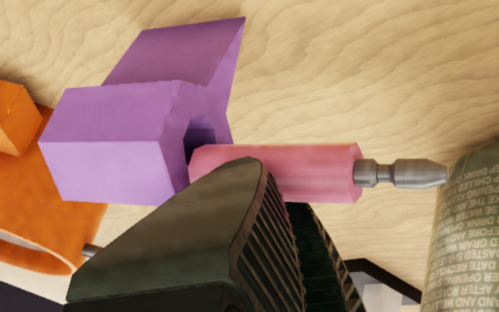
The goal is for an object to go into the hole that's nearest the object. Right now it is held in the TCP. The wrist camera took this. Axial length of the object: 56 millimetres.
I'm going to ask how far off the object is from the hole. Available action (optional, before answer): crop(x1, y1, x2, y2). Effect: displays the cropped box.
crop(160, 20, 430, 290)
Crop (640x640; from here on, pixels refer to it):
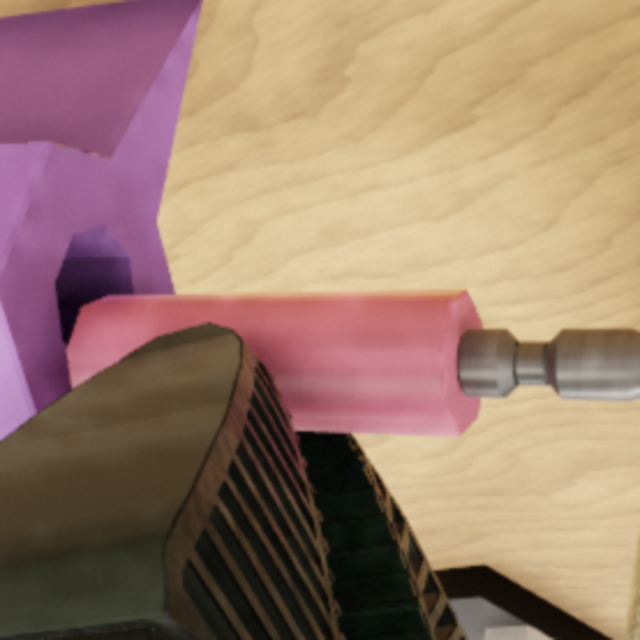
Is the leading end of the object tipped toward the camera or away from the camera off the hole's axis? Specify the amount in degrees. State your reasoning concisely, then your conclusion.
If it were straight, the object would be seen about 57° from end-on
It's seen about 57° from end-on
Its rear end leans 57 - 57 = 0°
Answer: 0°
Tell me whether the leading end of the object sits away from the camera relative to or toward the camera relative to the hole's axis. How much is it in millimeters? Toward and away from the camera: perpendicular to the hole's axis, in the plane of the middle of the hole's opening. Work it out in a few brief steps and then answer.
Leading end at [101, 358], hole at [97, 296]
Gap along the axis ≈ 1.7 mm
Pushed straight in, it lands at [86, 358]
Its miss has a component of 9.8 px toward the camera
Scale that way ≈ 5.44 px/mm
Offset = 9.8 / 5.44 = 1.8 mm
Answer: toward, 1.8 mm
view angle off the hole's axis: 56°
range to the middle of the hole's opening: 13.2 cm
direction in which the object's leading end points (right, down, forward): [-0.88, 0.00, 0.48]
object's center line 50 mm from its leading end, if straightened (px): [606, 371]
